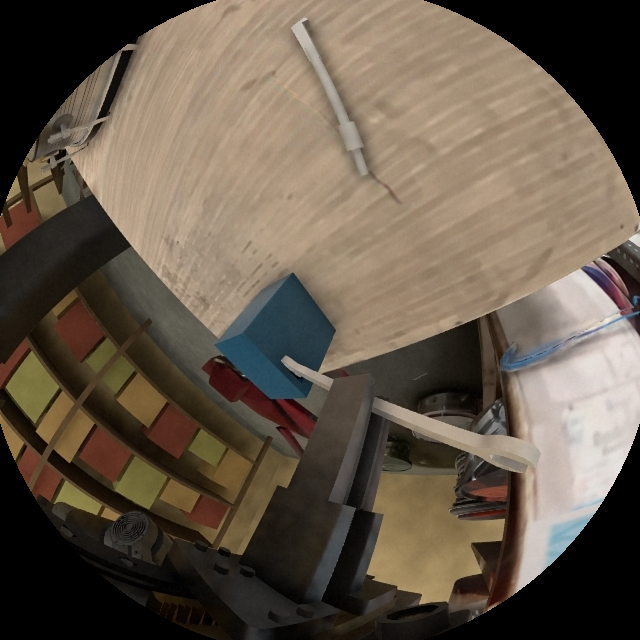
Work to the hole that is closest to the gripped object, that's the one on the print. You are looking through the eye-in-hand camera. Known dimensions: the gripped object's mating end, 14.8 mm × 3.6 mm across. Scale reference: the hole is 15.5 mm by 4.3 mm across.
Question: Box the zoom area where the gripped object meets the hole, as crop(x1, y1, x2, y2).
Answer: crop(220, 270, 380, 430)
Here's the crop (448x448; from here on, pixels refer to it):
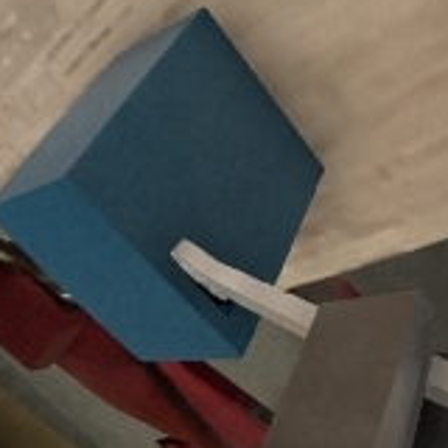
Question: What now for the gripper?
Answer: Swing the gripped object's tail end 18° toward the top of the picture and 19° away from the viewer, pivoting on its leading end. Move the gripped object 7 mm toward the bottom of the picture and 9 mm away from the viewer. Then push it straight in.
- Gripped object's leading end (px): (188, 262)
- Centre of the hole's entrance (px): (211, 289)
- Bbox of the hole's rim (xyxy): [186, 260, 235, 317]
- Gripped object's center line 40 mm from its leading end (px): (294, 314)
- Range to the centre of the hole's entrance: 14.9 cm
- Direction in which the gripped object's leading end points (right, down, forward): [-0.55, -0.05, 0.84]
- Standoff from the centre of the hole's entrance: 4 mm
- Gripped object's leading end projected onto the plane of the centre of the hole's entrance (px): (176, 264)
